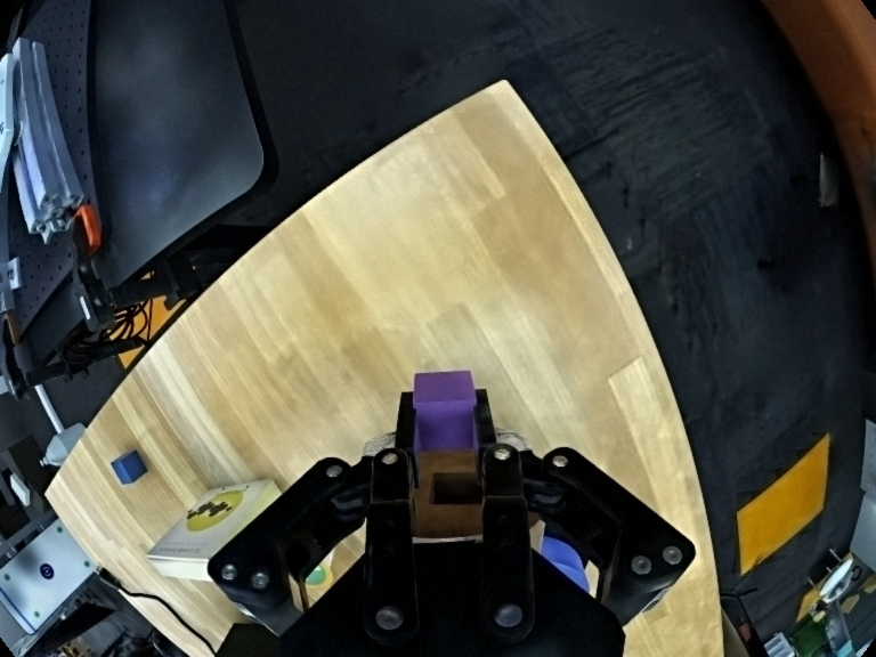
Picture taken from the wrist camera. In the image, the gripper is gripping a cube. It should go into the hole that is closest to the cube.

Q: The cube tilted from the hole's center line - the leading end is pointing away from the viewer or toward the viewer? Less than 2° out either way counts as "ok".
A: away
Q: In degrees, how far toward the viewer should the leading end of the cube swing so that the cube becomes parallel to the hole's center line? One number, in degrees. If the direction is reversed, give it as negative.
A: 9
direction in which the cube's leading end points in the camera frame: [0.05, 0.93, 0.37]
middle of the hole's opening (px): (457, 487)
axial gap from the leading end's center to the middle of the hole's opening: 35 mm
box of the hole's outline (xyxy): [428, 472, 485, 504]
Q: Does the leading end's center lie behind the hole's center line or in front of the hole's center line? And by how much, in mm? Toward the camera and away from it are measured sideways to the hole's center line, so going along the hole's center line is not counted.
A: 4 mm in front
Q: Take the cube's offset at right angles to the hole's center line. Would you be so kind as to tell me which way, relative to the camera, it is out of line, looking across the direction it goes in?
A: Toward the camera
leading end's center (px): (446, 432)
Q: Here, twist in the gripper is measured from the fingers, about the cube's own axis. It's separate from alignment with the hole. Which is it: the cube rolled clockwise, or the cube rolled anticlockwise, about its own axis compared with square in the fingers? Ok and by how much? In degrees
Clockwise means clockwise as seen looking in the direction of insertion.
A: 2° anticlockwise
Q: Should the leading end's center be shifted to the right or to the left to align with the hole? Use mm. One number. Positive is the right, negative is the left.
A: 5
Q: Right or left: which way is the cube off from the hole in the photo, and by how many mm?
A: Left, 5 mm
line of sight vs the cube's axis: 52°
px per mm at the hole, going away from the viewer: 1.2
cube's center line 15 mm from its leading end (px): (444, 406)
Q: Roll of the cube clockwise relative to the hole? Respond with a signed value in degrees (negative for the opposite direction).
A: -5
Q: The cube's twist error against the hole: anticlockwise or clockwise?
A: The twist error is anticlockwise.
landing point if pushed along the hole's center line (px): (448, 492)
